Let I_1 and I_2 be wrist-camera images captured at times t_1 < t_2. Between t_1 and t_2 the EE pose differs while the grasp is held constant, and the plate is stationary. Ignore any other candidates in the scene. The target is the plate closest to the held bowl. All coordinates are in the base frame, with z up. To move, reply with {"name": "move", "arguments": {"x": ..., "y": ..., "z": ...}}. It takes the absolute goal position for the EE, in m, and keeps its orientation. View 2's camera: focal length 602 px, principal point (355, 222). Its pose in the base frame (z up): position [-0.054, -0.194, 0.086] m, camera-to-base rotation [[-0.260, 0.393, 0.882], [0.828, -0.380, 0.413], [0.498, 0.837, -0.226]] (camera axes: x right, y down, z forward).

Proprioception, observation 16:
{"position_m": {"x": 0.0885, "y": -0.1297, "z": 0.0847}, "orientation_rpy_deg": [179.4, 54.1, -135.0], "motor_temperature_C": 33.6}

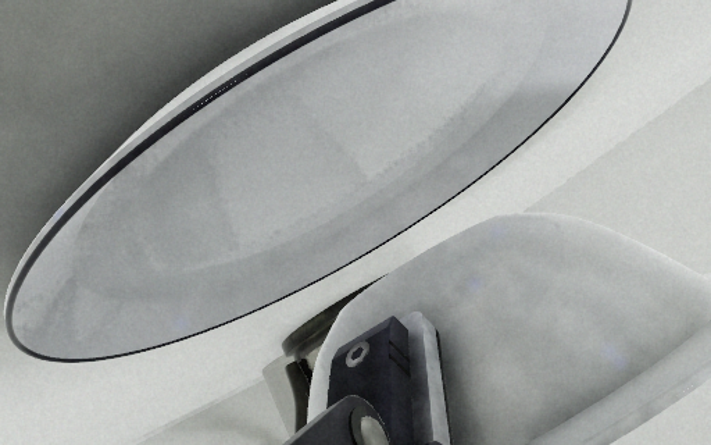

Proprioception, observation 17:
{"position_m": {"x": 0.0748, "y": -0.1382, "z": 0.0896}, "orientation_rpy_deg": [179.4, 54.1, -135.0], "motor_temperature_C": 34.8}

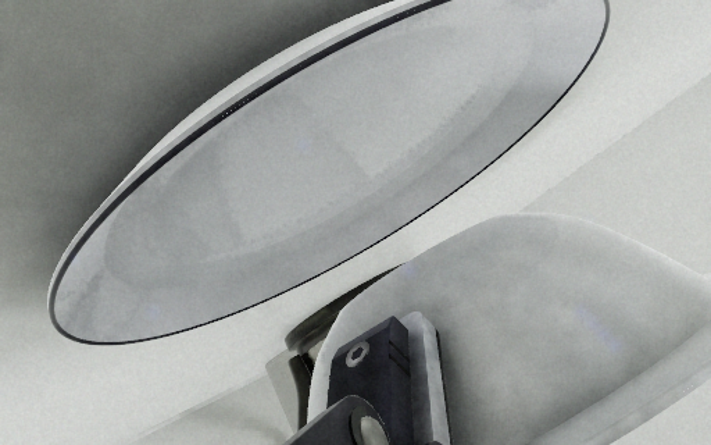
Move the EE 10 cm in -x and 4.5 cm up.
{"name": "move", "arguments": {"x": -0.0252, "y": -0.1382, "z": 0.1346}}
